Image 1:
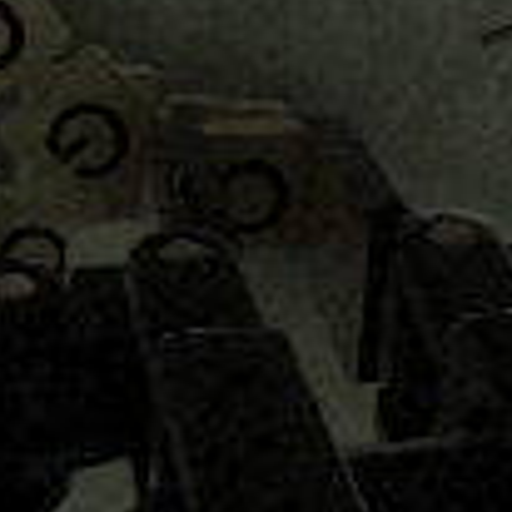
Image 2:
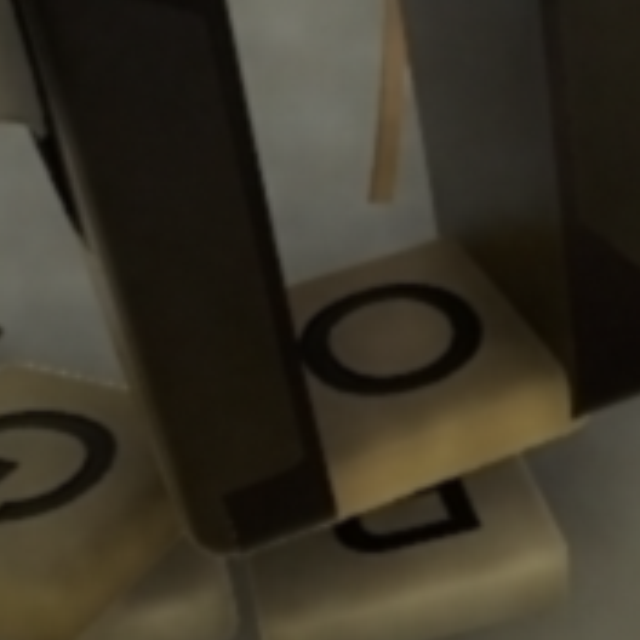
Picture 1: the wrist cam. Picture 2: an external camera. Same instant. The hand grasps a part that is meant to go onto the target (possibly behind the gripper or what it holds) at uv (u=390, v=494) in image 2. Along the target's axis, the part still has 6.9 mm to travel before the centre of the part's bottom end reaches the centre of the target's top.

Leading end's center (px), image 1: (243, 180)
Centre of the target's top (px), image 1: (222, 167)
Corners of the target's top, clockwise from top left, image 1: (169, 101), (294, 111), (271, 229), (149, 221)
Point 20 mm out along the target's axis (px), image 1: (257, 224)
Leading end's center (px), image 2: (397, 394)
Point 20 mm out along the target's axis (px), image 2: (359, 218)
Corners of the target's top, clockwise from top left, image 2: (222, 442), (492, 388), (575, 551), (258, 630)
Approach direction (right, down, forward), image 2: [-0.02, 0.86, 0.52]
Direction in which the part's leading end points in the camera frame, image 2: [0.03, 0.82, 0.58]
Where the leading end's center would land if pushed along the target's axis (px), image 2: (406, 481)
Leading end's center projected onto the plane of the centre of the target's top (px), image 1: (231, 162)
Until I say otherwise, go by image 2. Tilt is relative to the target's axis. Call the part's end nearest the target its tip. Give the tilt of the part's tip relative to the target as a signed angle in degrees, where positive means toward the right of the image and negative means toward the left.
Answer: +4°
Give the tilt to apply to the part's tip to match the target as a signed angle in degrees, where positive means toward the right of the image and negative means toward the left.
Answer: -4°
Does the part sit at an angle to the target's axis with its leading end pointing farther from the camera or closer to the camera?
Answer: Farther
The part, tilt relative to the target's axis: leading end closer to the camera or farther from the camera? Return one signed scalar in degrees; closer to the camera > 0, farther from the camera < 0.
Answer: -4
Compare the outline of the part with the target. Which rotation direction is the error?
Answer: Counterclockwise
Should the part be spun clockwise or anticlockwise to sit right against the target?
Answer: clockwise
